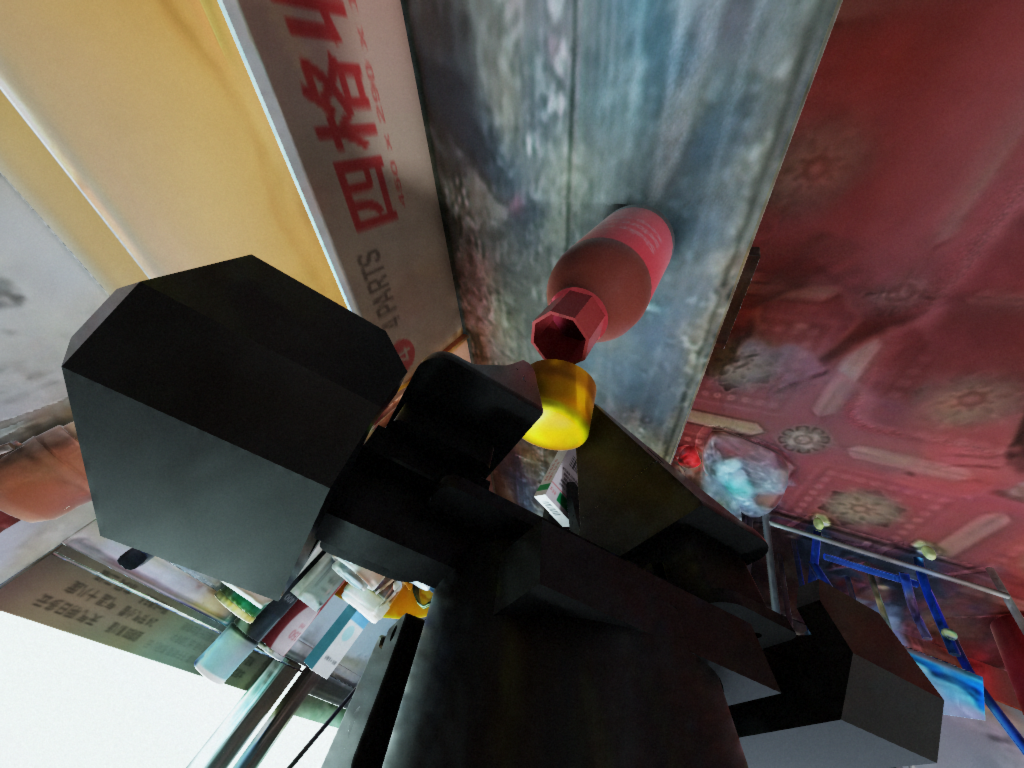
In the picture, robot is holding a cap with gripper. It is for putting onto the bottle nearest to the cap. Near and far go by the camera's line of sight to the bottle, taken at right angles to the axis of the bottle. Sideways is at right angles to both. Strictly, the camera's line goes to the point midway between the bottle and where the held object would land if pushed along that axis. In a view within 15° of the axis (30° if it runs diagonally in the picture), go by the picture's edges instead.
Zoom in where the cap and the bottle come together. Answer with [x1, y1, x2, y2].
[450, 270, 660, 480]
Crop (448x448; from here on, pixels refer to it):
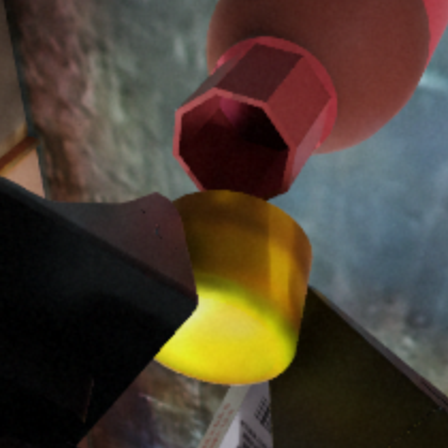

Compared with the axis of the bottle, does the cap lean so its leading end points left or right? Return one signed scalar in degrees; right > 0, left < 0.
-14

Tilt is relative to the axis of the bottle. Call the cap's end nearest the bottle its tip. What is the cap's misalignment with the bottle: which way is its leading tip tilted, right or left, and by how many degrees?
Left, 14 degrees

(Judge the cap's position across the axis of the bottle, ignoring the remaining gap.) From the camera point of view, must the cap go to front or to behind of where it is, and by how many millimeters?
To front, 13.7 mm

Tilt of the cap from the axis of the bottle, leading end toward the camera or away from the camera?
Toward

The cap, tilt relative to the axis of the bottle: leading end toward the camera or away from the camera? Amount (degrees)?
4° toward
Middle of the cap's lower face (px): (233, 241)
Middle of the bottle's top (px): (231, 151)
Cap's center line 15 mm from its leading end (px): (218, 295)
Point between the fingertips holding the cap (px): (230, 256)
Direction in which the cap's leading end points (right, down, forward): [0.29, -0.73, 0.61]
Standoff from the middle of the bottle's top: 7.5 mm
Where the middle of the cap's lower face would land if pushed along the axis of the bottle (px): (246, 221)
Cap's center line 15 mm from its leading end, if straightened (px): (204, 283)
